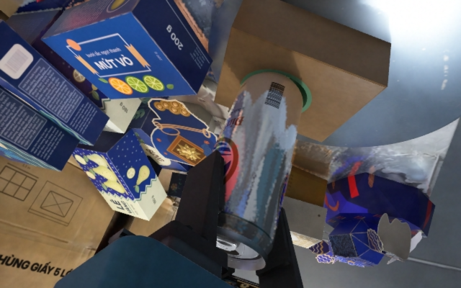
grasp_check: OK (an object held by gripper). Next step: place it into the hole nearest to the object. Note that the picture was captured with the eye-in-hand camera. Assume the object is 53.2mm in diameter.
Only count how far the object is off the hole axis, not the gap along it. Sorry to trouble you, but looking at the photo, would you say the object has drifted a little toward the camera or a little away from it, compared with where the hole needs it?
toward

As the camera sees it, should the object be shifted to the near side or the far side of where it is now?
the far side

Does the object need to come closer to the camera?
No.

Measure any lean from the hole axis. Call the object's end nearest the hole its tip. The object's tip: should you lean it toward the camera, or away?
toward

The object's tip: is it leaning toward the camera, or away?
away

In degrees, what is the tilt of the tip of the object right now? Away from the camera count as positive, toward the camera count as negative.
+12°

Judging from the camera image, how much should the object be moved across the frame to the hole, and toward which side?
3 mm toward the right
